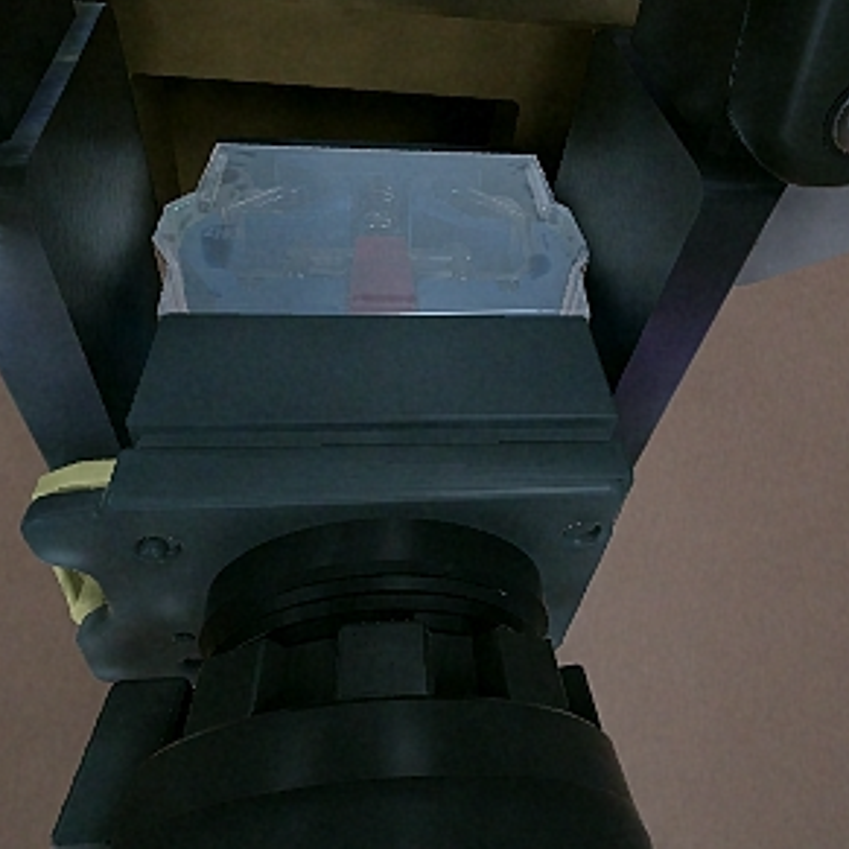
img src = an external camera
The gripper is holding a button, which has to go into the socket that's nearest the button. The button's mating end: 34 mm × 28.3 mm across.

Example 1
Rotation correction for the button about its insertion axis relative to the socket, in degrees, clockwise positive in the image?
+2
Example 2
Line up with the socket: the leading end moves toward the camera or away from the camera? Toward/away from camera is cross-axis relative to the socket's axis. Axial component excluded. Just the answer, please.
Toward
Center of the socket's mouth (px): (330, 220)
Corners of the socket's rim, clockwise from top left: (126, 72), (520, 100), (475, 326), (173, 320)
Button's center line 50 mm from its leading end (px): (378, 752)
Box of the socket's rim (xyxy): [126, 72, 520, 326]
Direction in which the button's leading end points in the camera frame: [-0.08, -0.64, 0.76]
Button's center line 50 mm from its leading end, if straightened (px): (386, 750)
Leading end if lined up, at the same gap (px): (330, 225)
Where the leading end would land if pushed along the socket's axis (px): (377, 238)
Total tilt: 1°
